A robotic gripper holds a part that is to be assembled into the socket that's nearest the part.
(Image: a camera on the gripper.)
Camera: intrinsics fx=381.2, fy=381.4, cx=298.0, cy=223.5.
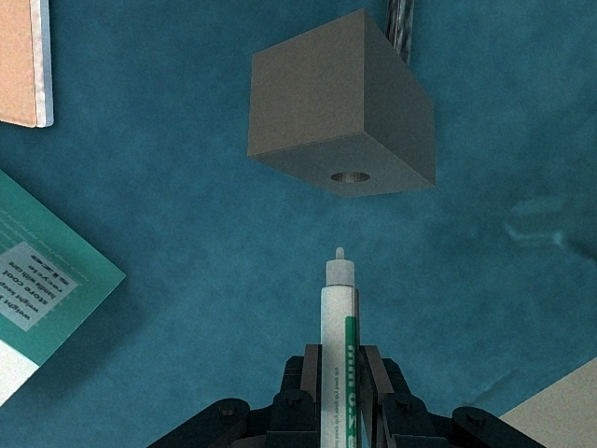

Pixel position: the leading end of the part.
[340, 247]
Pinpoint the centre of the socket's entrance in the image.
[350, 177]
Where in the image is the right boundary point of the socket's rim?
[370, 177]
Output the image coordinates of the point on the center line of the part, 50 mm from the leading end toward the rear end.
[340, 364]
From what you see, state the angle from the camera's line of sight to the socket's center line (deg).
74 degrees
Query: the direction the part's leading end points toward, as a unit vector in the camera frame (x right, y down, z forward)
[0.03, -0.94, 0.35]
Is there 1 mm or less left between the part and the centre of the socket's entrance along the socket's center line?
No
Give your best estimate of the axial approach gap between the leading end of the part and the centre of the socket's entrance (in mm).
30 mm
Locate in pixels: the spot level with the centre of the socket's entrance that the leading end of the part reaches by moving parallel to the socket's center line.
[340, 182]
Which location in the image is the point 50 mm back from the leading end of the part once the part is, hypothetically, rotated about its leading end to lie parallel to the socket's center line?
[338, 362]
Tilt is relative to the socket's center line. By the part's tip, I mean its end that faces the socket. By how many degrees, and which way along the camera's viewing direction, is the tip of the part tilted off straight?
12° away from the camera
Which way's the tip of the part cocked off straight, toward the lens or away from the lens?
Away
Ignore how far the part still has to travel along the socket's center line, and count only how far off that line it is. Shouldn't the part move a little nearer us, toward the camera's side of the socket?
Yes
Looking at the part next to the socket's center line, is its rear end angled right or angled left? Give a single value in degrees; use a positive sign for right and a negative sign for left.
1
